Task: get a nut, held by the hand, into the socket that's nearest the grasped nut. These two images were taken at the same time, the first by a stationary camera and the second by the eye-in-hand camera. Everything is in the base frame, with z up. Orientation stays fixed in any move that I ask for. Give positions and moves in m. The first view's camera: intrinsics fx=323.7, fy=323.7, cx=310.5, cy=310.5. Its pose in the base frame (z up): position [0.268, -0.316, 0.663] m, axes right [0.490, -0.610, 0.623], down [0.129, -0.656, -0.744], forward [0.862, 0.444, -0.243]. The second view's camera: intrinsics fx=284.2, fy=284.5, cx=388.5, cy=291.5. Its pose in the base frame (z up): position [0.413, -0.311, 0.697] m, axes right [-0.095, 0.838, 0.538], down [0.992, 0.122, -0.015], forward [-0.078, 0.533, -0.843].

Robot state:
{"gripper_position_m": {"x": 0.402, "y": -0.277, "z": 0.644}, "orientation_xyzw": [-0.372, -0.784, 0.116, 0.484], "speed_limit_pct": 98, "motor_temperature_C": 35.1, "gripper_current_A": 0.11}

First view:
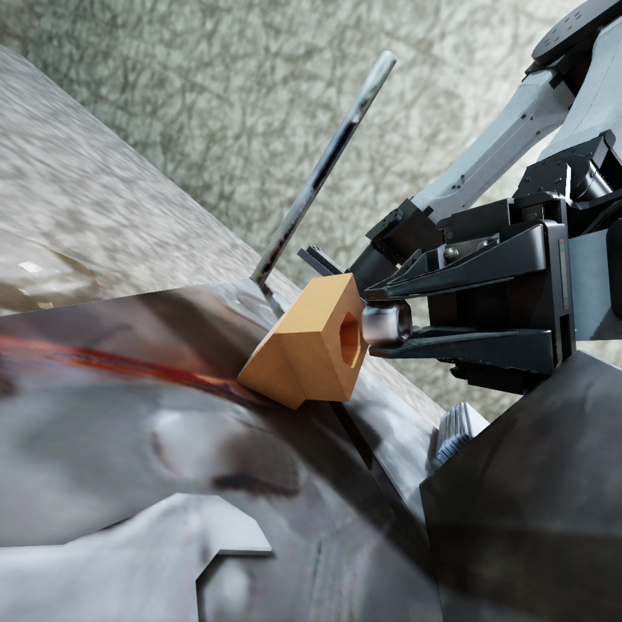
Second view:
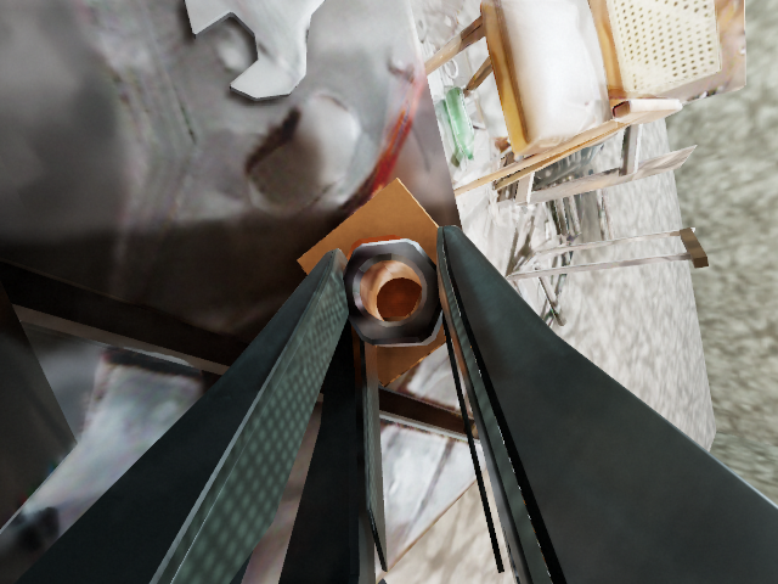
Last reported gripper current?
0.11 A

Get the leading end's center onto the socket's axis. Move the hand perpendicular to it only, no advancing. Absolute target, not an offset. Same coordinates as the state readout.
{"x": 0.395, "y": -0.282, "z": 0.639}

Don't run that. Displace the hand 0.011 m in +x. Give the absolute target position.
{"x": 0.413, "y": -0.277, "z": 0.644}
